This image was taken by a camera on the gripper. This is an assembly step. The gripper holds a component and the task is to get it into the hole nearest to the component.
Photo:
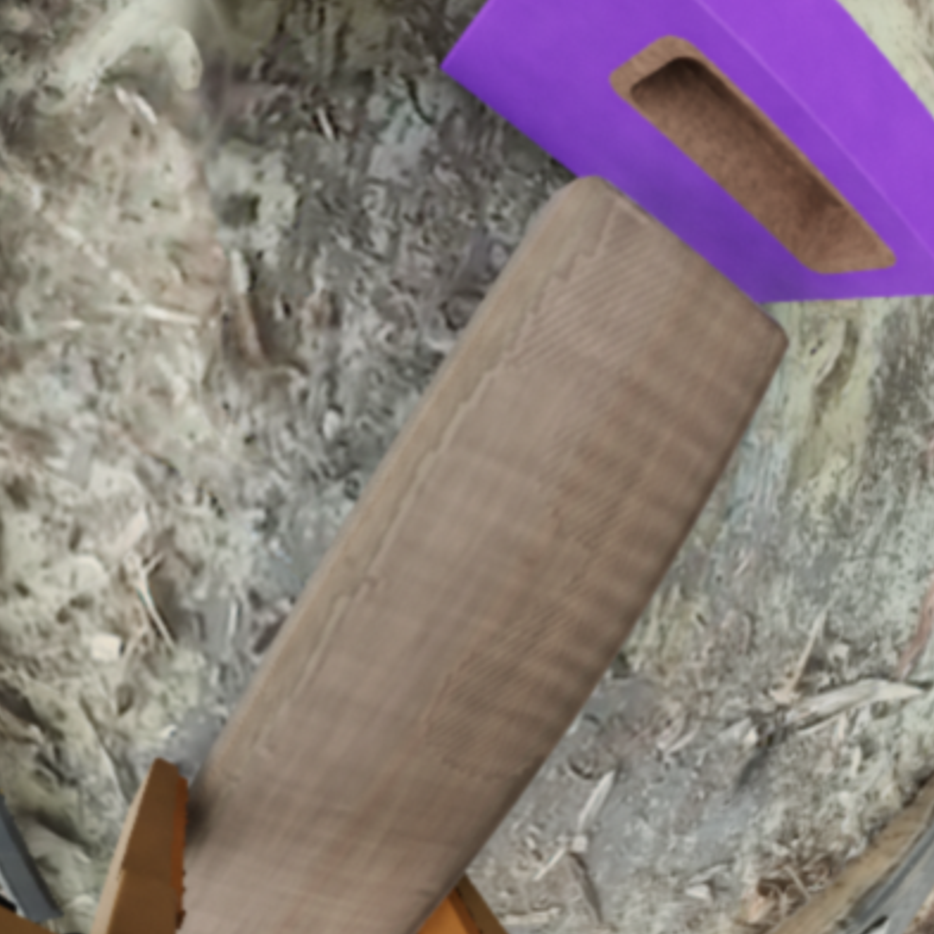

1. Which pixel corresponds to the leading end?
x=681, y=261

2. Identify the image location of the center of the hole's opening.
x=759, y=171

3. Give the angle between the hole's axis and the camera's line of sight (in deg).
58

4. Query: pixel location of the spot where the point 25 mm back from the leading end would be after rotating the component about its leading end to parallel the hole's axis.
x=611, y=386

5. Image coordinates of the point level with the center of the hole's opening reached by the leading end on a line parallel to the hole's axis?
x=727, y=175

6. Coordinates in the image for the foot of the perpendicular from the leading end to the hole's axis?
x=712, y=260

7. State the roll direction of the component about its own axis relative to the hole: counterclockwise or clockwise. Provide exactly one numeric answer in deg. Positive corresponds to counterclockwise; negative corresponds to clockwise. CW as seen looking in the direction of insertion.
2

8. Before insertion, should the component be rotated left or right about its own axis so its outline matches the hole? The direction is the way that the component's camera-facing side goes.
Right

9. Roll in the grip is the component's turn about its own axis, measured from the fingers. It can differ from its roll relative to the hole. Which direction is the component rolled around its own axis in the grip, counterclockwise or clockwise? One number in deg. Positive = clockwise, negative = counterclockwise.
-2

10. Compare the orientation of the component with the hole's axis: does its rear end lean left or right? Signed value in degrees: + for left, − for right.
1

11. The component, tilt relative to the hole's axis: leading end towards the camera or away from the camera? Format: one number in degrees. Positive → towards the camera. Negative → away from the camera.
0

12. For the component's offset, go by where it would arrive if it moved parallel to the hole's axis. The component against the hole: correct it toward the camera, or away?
toward the camera

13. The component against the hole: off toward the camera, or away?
away

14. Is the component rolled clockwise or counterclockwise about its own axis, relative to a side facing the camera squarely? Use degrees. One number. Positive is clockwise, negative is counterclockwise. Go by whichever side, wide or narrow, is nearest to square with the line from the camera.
24

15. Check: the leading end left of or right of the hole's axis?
Left

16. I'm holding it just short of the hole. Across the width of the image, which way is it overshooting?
To the left.
